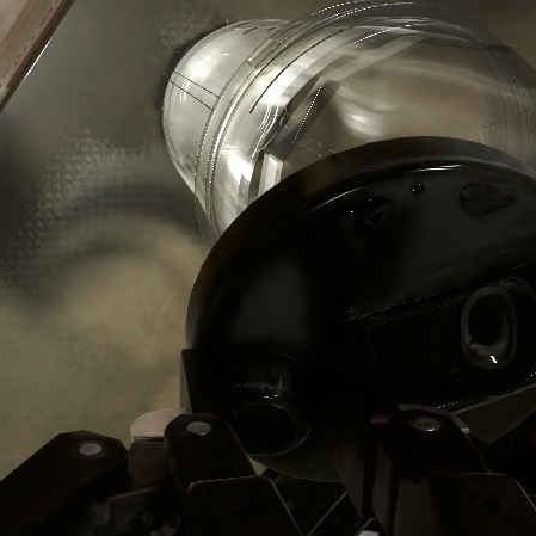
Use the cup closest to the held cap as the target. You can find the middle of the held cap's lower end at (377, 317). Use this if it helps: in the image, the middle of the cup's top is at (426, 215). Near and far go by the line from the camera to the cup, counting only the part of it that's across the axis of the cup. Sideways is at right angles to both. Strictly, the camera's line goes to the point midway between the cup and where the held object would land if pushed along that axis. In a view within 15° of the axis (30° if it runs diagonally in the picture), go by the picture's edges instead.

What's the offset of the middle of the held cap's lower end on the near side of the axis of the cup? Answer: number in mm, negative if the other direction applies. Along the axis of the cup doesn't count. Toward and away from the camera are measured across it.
2.2
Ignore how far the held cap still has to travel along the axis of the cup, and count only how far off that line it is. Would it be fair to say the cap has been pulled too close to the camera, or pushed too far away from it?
pulled
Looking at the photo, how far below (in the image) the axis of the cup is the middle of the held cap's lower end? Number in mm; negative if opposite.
27.7
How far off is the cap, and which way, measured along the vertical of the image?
27.7 mm toward the bottom
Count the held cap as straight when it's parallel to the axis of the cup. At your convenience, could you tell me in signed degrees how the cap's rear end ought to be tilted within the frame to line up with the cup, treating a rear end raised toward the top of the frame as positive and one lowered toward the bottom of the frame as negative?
+13°
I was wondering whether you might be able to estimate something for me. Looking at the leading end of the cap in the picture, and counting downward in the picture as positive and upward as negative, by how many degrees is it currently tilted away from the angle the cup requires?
-13°
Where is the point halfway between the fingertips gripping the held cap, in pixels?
(264, 385)
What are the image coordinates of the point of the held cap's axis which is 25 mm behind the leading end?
(414, 384)
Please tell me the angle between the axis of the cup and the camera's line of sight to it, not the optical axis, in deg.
35 degrees
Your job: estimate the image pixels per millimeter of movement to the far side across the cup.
3.2
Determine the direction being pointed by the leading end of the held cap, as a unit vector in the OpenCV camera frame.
[-0.07, -0.57, 0.82]
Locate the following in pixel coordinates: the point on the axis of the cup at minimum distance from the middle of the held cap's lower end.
(456, 232)
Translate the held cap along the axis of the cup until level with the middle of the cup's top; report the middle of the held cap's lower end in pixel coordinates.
(353, 294)
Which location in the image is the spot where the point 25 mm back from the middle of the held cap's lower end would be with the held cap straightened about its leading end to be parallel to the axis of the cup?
(429, 364)
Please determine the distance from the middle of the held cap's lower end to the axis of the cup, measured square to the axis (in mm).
27.8 mm
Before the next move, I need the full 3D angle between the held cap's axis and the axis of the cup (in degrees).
14 degrees
